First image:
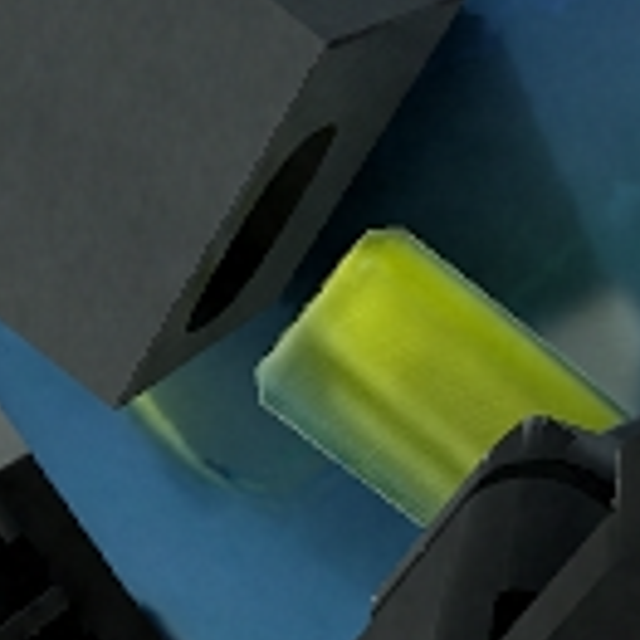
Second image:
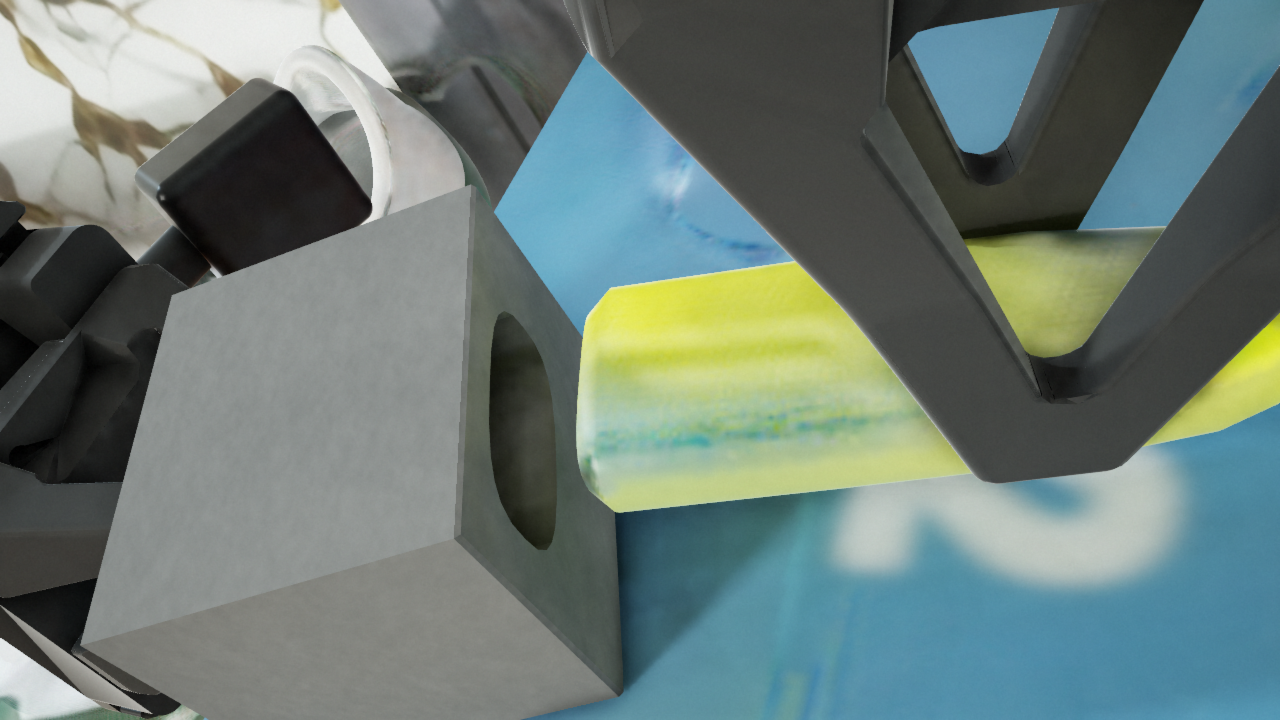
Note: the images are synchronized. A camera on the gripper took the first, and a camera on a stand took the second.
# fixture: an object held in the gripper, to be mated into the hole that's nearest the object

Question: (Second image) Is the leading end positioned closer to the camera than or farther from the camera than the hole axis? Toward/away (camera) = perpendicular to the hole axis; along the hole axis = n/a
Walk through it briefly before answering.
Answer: The second image: leading end at (590, 400), hole at (524, 426)
The first image: leading end at (310, 301), hole at (260, 230)
Let g be the gap along the axis, d the offset away from the second image's camera, and s the offset downward in the second image
s ≈ -0.6 mm
In the second image it looks 7.9 mm out along the axis: 0.93 g + 0.36 d = 7.9
In the first image it looks 2.9 mm across the axis (down is positive): -0.94 d + 0.35 s = 2.9
Solving: g = 9.8 mm, d = -3.3 mm
Answer: Closer
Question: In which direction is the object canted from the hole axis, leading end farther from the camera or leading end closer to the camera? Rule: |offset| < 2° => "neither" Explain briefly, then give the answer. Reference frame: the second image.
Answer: If it were straight, the object would be seen about 72° from end-on
It's seen about 76° from end-on
Its back end leans 76 - 72 = 4° farther from the camera, so its leading end points closer to the camera
Answer: Closer
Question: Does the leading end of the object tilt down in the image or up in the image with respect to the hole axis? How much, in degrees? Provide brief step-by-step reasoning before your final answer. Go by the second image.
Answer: Leading end at (590, 400)
50 mm back along its center line: (1046, 346)
If it were straight, that would be at (1031, 264)
The difference has a component of 83.9 px down in the image
At about 9.58 px/mm, that's 83.9 / 9.58 = 8.8 mm
Its back end leans asin(8.8 / 50) = 10° that way, so its leading end points up in the image
Answer: 10° up
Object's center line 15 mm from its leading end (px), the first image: (412, 381)
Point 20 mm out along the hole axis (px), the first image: (396, 337)
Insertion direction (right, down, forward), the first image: [-0.79, -0.62, -0.02]
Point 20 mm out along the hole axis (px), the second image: (681, 378)
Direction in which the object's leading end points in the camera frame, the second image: [-0.97, 0.12, 0.20]
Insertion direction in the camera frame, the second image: [-0.92, 0.29, 0.26]
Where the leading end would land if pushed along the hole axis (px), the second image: (513, 424)
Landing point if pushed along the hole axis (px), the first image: (243, 248)
